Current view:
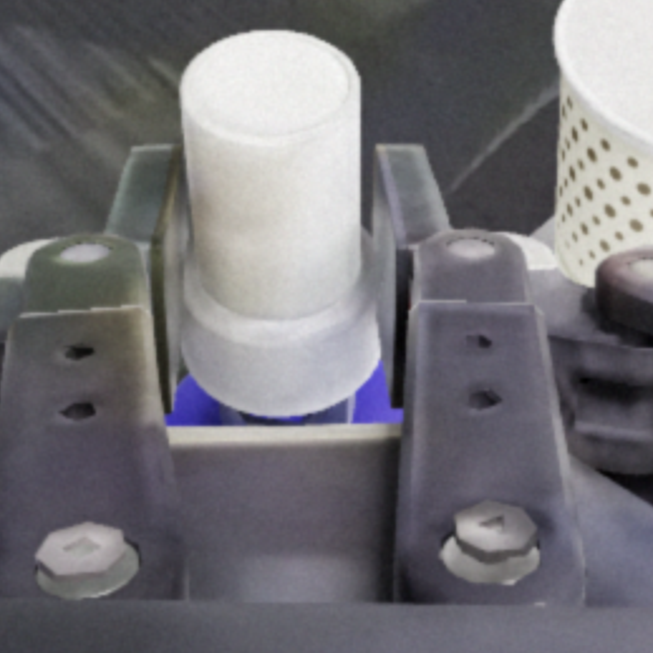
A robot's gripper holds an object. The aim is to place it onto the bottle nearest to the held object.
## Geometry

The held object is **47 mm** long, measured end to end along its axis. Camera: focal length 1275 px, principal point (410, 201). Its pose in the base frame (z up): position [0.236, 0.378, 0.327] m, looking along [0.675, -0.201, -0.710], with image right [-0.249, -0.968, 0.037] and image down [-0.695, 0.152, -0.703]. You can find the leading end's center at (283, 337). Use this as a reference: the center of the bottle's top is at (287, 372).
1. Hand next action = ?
Shift the object 0.0139 m to the far side. Then push it straight on.
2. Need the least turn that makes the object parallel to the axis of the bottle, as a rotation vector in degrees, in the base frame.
[-1, -1, 0]
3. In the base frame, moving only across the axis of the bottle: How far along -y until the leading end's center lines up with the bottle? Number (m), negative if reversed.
0.0023
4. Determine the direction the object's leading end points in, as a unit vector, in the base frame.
[-0.02, 0.01, -1.00]
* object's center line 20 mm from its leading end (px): (278, 240)
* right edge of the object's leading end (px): (383, 331)
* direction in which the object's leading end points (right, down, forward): [-0.04, 0.72, 0.69]
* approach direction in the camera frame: [-0.04, 0.70, 0.71]
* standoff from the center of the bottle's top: 0.0267 m
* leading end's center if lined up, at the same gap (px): (281, 265)
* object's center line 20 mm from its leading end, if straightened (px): (277, 242)
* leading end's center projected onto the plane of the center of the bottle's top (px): (288, 442)
